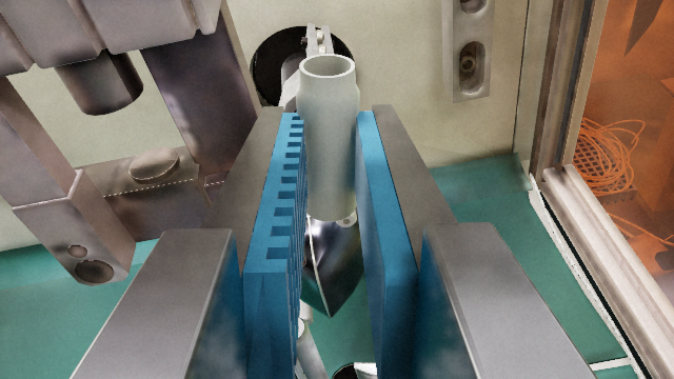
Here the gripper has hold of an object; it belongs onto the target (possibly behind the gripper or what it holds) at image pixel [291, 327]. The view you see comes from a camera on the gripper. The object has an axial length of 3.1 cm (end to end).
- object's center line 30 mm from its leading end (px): (327, 68)
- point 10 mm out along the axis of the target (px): (280, 304)
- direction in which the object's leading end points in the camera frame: [0.01, 0.78, 0.63]

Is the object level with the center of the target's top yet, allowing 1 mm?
no
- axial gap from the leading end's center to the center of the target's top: 27.3 mm
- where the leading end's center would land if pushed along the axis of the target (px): (349, 282)

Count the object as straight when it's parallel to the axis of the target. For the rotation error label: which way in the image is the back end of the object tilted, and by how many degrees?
Right, 10°

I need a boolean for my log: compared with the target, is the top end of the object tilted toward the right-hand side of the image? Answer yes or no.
yes

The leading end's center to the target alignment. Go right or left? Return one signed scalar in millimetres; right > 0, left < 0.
-16.5

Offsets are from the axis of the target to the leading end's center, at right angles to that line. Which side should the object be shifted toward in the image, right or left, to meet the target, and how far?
Left, 16.5 mm

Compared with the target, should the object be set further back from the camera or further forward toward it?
Further forward

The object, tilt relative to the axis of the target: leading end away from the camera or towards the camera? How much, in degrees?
towards, 2°
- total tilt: 10°
